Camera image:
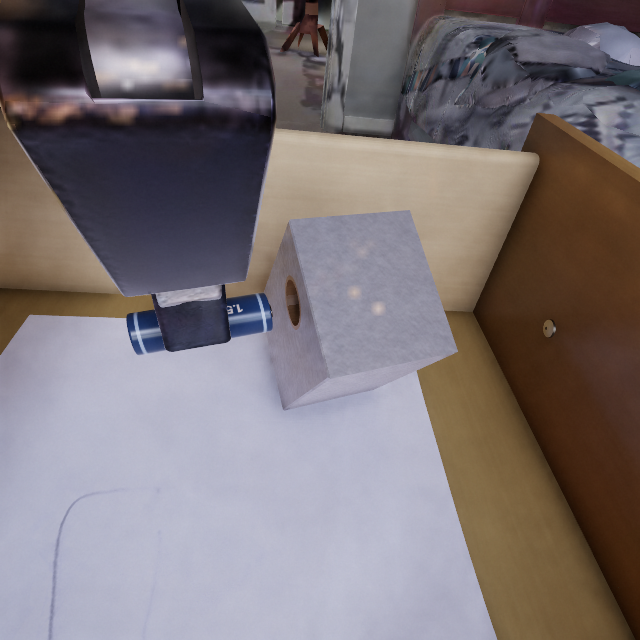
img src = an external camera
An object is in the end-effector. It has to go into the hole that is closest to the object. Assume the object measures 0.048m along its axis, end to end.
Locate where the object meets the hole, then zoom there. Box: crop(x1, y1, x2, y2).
crop(130, 230, 360, 460)
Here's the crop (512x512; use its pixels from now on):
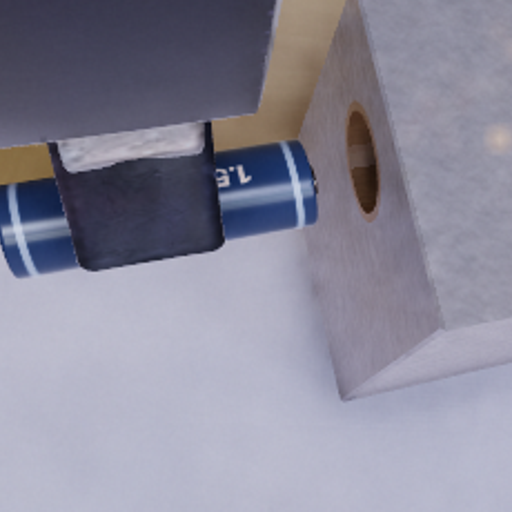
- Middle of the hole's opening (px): (361, 162)
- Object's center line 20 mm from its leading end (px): (192, 204)
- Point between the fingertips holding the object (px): (147, 211)
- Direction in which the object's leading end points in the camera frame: [0.95, -0.18, 0.25]
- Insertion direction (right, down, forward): [0.94, -0.15, 0.32]
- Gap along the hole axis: 8.3 mm
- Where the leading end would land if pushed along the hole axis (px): (362, 174)
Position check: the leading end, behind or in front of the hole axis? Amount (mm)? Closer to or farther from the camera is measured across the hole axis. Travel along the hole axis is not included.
0.6 mm behind
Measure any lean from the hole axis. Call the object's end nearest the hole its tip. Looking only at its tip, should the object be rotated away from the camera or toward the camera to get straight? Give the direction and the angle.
Away from the camera, 3.6°
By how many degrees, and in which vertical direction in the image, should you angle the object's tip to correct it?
1.8° down
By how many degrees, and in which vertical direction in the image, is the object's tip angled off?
1.8° up
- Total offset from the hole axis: 2.1 mm
